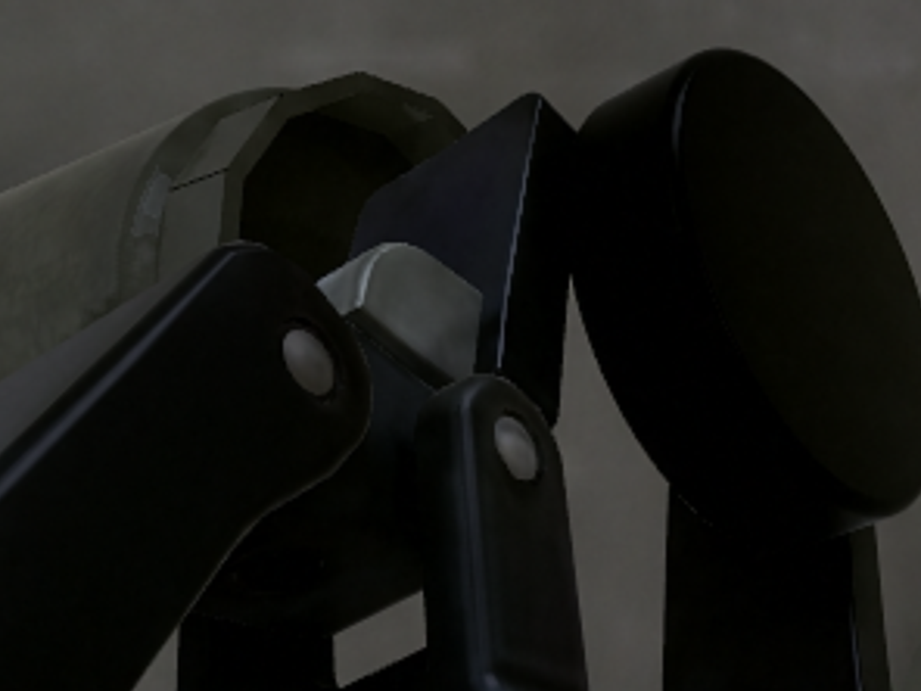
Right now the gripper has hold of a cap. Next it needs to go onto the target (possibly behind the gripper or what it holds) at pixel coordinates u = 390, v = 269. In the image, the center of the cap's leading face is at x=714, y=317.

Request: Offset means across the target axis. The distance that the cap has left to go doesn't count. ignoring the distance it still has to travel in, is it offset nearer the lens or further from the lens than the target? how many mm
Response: further from the lens, 13 mm
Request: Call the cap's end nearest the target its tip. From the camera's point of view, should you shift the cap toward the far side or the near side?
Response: The near side
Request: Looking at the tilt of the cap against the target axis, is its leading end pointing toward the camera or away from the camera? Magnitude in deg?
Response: Toward, 12°
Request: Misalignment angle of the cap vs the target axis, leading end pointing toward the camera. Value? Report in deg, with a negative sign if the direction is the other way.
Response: +12
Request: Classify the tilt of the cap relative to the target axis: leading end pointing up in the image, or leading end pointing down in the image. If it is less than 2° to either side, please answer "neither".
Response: Down
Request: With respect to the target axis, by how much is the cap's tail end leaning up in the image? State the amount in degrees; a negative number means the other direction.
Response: +10
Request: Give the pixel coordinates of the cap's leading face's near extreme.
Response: x=587, y=347
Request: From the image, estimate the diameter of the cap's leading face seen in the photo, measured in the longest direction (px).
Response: 487 px
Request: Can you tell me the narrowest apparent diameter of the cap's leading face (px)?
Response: 226 px
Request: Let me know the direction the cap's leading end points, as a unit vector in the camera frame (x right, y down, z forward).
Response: [-0.81, 0.37, 0.46]
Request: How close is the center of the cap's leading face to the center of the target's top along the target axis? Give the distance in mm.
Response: 28 mm
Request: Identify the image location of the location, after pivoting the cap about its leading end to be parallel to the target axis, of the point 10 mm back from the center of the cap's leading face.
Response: x=799, y=300
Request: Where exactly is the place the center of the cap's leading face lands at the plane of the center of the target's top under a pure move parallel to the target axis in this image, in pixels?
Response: x=512, y=358
